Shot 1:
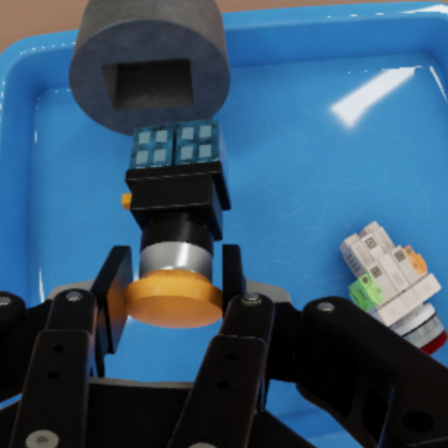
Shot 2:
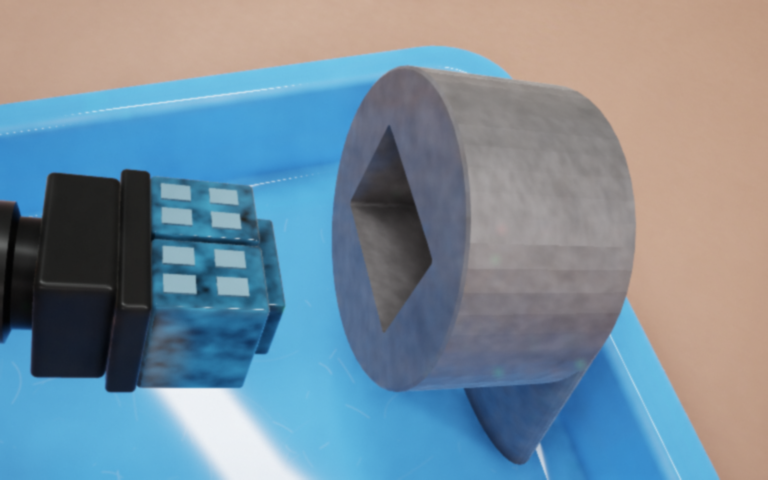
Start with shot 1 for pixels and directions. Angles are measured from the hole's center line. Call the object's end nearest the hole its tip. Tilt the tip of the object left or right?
Left
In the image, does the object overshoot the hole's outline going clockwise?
No.
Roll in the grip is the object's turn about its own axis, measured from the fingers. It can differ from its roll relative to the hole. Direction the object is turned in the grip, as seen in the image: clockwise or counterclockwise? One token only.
counterclockwise
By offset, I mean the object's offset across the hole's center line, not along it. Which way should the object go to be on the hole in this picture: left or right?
left
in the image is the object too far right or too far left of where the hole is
too far right
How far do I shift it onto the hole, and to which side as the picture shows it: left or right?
15.3 mm to the left
